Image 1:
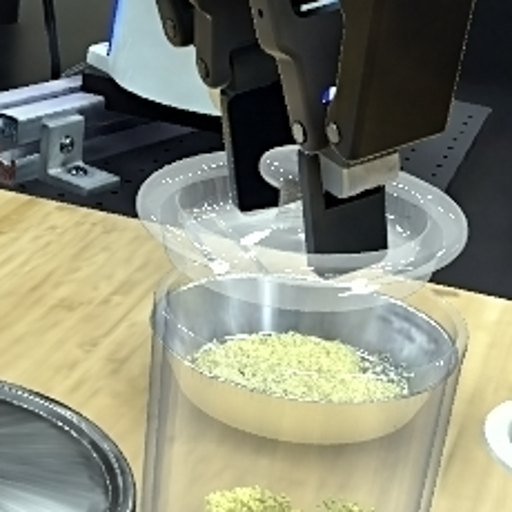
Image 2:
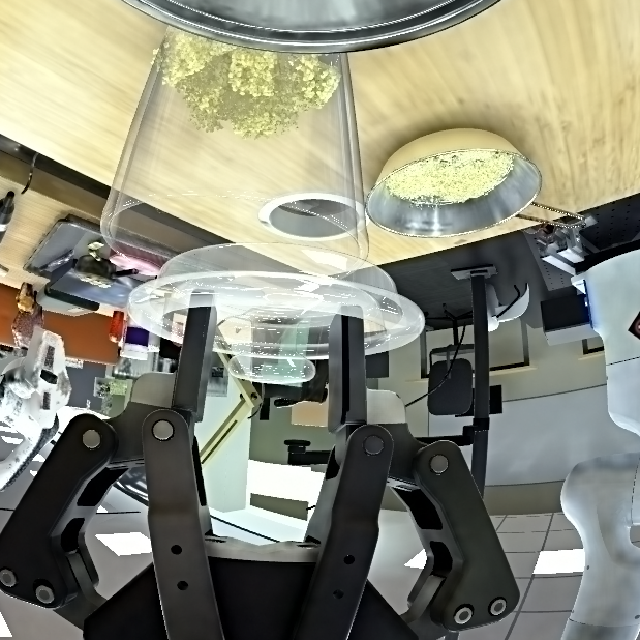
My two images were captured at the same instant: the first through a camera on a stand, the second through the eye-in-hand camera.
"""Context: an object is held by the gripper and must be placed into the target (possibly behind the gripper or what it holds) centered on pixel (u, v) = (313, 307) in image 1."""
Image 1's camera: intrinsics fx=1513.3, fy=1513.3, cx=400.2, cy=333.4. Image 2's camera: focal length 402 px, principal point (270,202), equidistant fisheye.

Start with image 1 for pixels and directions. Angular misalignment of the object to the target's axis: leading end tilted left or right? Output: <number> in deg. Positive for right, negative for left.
2.4

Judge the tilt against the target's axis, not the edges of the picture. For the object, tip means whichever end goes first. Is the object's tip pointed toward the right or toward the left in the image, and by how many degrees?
Toward the right, 2.4°

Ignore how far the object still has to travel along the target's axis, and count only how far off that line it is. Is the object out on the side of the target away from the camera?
Yes

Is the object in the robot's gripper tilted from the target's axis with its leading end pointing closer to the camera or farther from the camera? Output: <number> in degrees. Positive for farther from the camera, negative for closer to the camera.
2.5

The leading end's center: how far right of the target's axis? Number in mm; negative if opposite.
-6

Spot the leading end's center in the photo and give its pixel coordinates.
(299,256)

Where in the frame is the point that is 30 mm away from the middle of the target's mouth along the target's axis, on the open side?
(328,204)

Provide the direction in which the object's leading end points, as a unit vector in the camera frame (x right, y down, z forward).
[-0.11, 0.89, 0.43]

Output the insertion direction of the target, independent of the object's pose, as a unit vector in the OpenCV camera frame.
[-0.16, 0.91, 0.39]

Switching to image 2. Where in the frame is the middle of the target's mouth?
(232,257)

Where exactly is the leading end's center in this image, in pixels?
(277,289)

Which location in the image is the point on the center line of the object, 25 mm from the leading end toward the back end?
(271,366)

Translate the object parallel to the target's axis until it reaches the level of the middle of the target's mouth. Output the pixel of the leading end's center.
(278,263)

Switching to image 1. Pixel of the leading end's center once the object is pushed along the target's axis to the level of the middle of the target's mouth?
(295,285)
